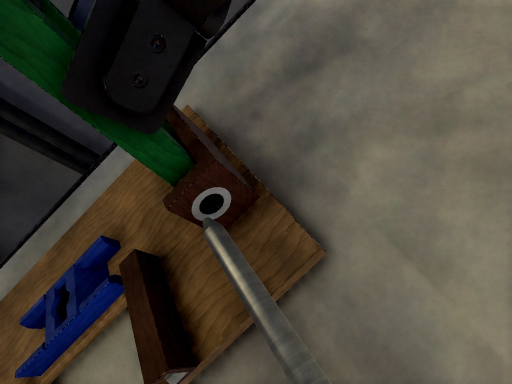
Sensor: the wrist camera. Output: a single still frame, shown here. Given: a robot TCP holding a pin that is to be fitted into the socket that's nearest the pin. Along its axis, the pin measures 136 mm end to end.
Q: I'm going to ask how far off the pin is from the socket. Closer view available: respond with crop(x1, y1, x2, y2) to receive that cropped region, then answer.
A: crop(130, 160, 250, 280)
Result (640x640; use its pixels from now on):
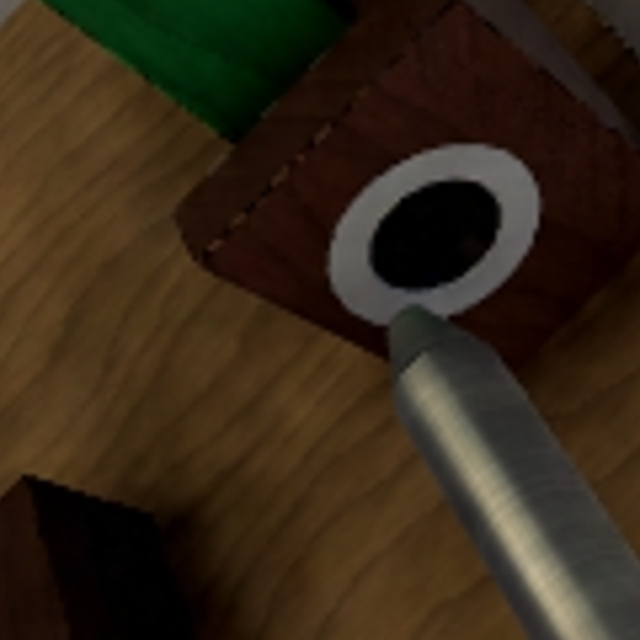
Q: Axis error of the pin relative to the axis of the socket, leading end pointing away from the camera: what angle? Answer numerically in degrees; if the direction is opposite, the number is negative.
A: 0
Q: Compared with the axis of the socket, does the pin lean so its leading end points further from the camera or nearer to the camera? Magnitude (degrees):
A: 0 degrees
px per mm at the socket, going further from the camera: 7.5
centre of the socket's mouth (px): [436, 237]
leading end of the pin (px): [407, 320]
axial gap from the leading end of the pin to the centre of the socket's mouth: 14.0 mm
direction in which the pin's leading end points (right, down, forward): [-0.52, -0.56, 0.64]
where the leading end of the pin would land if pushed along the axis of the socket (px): [345, 219]
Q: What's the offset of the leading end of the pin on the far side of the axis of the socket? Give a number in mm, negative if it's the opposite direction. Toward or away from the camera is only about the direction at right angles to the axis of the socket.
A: -8.0
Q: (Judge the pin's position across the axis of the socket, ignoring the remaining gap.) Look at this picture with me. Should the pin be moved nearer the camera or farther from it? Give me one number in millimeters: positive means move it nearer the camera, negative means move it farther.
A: -8.0 mm
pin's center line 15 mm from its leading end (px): [487, 446]
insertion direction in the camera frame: [-0.51, -0.57, 0.65]
